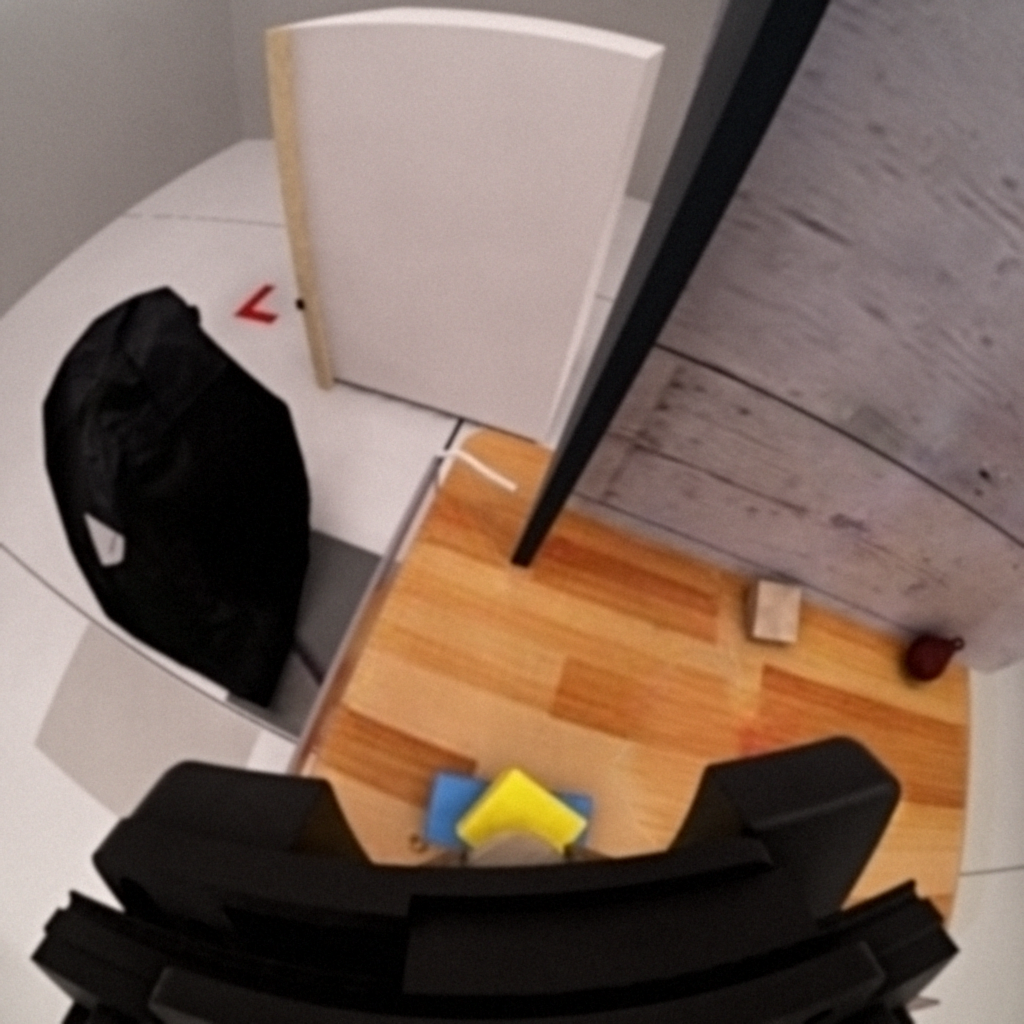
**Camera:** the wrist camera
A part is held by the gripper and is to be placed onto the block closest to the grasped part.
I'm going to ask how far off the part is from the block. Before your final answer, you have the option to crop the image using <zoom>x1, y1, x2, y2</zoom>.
<zoom>350, 674, 700, 1024</zoom>
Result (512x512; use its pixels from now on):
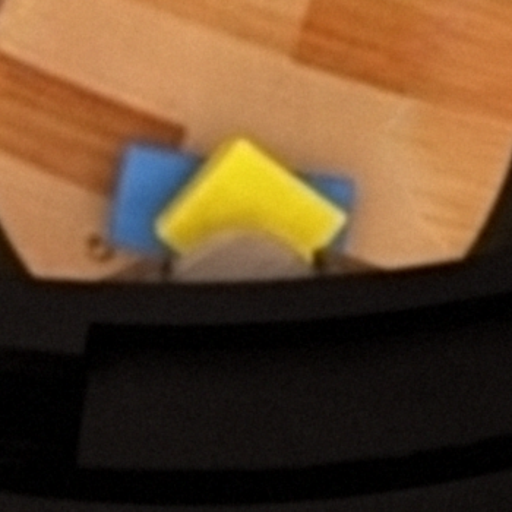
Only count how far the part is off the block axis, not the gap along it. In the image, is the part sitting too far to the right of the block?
No
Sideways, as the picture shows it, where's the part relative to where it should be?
Too far left
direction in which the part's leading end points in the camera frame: [0.00, 0.53, 0.85]
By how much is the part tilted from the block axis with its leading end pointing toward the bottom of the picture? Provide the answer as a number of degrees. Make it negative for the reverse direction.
1
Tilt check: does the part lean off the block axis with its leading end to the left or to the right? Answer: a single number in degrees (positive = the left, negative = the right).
-7
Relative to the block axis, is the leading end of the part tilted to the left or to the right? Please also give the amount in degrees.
right, 7°
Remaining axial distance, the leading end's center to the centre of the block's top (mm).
Hard to tell when looking along the axis: probably 1 to 20 mm. A side view would help.
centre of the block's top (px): (254, 227)
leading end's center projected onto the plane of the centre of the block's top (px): (239, 285)
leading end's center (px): (242, 290)
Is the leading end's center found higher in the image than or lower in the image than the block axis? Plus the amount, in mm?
lower, 14 mm
